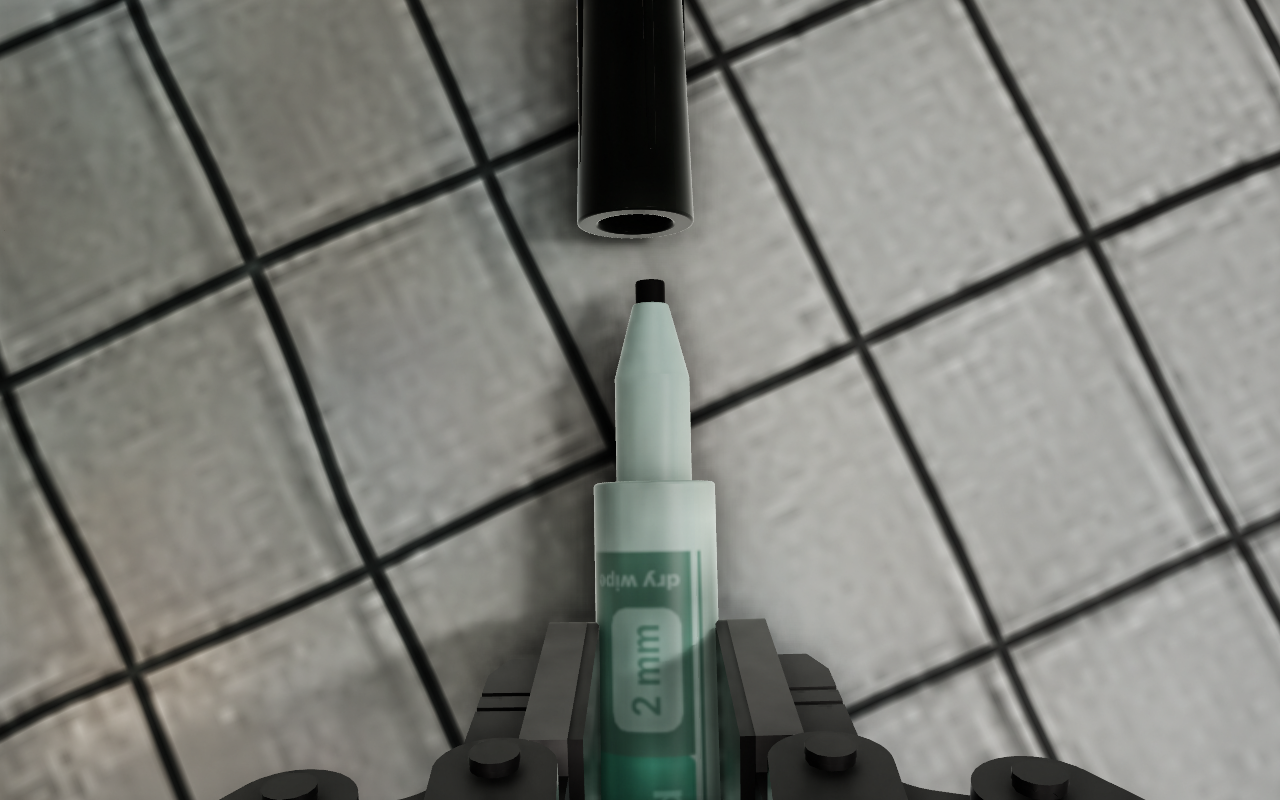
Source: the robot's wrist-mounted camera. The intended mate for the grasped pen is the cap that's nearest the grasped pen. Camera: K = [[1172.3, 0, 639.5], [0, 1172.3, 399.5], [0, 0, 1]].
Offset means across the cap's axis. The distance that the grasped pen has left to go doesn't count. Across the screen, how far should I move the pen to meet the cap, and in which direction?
1.8 mm to the left
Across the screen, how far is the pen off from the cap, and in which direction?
1.8 mm to the right
